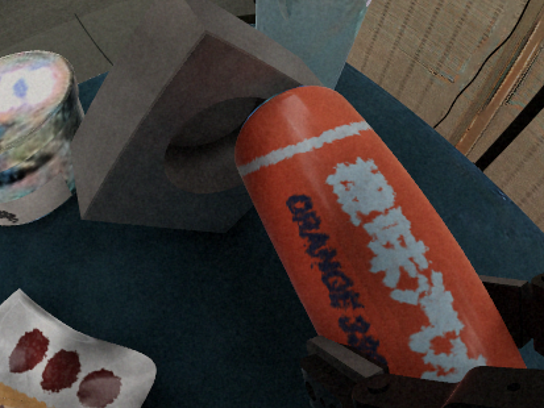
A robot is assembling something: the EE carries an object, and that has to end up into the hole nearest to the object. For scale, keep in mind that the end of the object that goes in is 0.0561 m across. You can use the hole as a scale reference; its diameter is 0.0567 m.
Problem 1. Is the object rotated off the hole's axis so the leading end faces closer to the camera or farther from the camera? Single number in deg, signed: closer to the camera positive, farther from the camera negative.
-1

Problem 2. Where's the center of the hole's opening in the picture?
[228, 150]

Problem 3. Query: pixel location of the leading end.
[289, 130]

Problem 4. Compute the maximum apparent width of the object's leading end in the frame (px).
115

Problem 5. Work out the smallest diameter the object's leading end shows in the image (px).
70

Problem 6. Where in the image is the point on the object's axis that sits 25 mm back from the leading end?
[316, 172]

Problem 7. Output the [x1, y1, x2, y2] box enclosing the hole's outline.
[163, 97, 288, 193]

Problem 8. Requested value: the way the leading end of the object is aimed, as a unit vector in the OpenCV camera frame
[-0.40, -0.79, 0.47]

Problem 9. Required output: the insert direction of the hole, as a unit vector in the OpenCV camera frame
[-0.41, -0.79, 0.46]

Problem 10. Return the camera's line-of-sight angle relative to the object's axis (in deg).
53

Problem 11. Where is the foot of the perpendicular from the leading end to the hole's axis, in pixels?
[231, 155]

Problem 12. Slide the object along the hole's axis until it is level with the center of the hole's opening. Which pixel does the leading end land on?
[285, 125]

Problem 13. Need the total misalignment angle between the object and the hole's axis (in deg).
1
